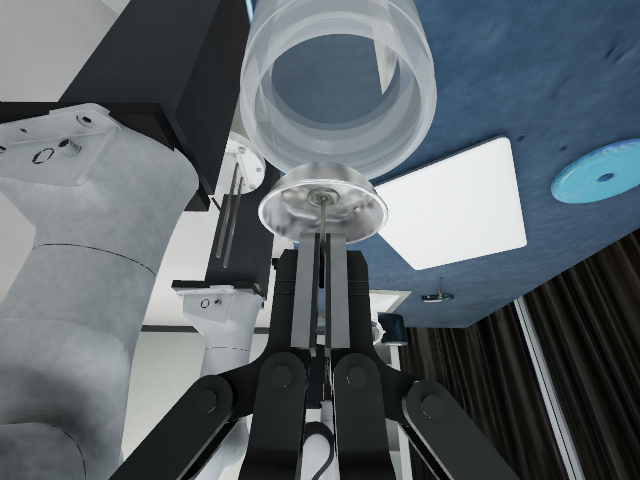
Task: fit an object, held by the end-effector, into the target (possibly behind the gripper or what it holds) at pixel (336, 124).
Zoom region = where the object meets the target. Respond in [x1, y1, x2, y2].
[140, 0, 530, 390]
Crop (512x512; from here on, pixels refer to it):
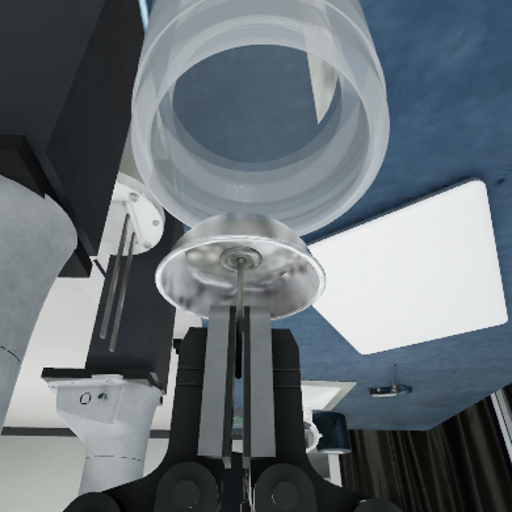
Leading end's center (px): (241, 245)
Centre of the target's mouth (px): (258, 163)
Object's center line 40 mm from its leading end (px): (238, 375)
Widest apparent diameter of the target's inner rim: 222 px
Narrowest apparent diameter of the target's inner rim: 188 px
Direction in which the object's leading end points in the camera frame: [0.02, -0.90, 0.44]
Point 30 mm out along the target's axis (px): (259, 259)
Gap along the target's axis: 5.0 mm
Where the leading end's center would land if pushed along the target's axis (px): (241, 232)
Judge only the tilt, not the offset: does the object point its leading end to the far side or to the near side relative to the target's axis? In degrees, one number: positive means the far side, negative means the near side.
-4.0
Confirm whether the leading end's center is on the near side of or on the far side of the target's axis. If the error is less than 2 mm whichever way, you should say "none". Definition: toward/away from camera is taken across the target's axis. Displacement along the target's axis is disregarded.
Far side
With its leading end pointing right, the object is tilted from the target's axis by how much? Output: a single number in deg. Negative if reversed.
0.4
